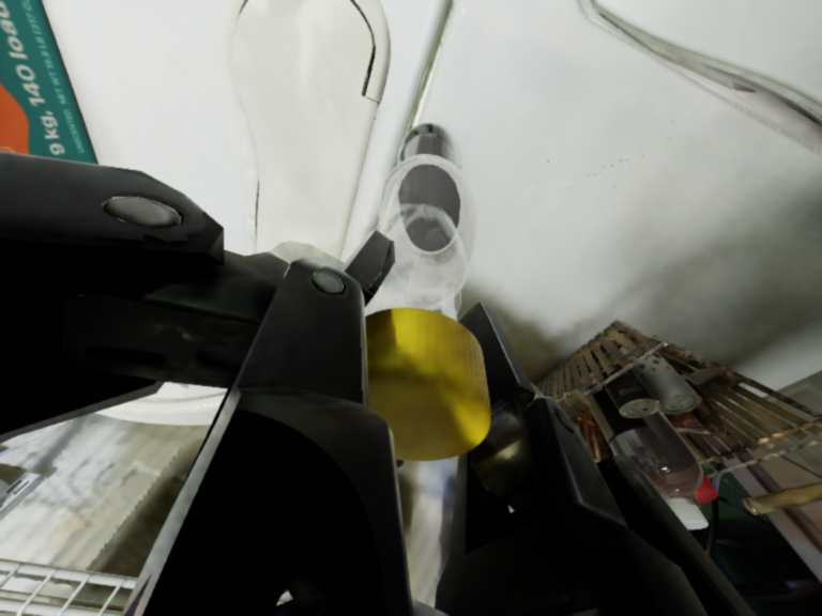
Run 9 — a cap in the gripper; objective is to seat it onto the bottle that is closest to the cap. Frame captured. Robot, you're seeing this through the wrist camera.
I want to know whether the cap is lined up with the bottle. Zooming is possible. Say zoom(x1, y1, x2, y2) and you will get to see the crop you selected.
zoom(290, 240, 550, 500)
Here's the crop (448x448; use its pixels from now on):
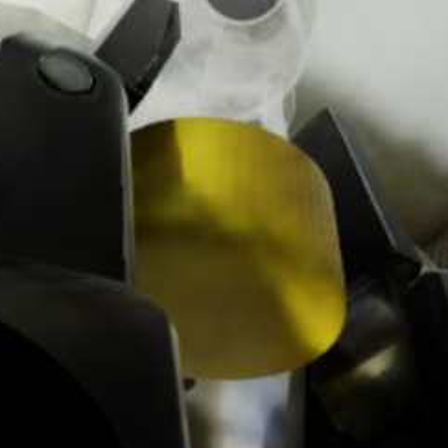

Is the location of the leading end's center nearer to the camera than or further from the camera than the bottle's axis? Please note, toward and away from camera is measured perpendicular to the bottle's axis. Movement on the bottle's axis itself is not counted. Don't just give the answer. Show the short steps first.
Leading end at [209, 209], bottle at [205, 162]
Gap along the axis ≈ 14.1 mm
Pushed straight on, it lands at [216, 146]
Its miss has a component of 17.8 px nearer to the camera
Scale that way ≈ 4.25 px/mm
Offset = 17.8 / 4.25 = 4.2 mm
Answer: Nearer

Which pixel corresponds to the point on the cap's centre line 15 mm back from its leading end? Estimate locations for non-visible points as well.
[197, 306]

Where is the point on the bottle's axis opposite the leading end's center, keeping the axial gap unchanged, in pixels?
[195, 225]

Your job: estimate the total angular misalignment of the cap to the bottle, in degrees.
0°
